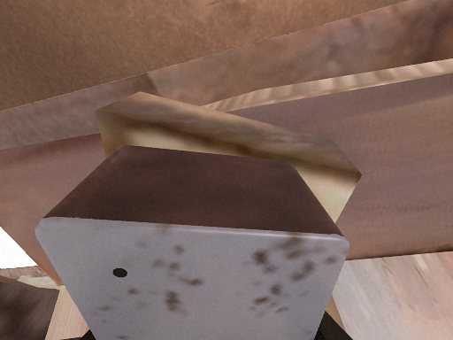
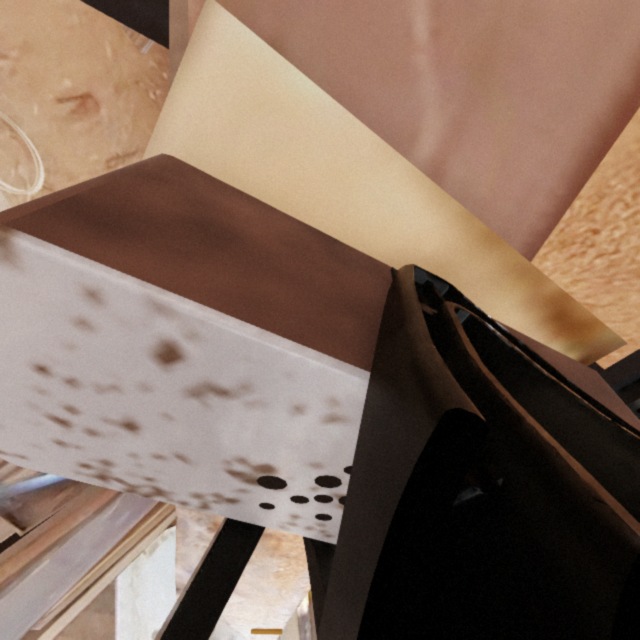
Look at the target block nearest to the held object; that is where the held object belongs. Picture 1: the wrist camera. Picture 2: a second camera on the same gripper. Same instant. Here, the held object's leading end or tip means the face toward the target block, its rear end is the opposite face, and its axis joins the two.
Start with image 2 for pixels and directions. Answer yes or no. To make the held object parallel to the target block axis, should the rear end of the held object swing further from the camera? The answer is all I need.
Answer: No

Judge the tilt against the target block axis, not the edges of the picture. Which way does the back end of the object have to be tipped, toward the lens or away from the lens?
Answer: Toward the lens

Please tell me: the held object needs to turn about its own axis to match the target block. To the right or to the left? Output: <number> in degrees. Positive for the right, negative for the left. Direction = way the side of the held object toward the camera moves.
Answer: 6.9

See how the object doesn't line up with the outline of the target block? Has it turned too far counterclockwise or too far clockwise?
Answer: counterclockwise

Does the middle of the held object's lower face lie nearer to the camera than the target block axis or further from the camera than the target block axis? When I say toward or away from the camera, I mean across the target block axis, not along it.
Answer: Further

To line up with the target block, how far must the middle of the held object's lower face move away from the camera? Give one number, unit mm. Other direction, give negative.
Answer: -2.3
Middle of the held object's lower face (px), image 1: (212, 271)
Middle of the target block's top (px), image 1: (215, 259)
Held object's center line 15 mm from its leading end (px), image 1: (212, 304)
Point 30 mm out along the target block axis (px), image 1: (206, 324)
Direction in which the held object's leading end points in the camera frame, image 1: [-0.05, -0.47, 0.88]
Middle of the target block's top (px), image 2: (337, 333)
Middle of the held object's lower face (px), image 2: (349, 358)
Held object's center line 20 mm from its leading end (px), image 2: (350, 420)
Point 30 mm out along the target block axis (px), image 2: (335, 405)
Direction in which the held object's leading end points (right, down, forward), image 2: [0.07, -0.62, 0.78]
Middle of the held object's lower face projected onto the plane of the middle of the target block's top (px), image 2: (349, 339)
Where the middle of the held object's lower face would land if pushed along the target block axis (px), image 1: (215, 253)
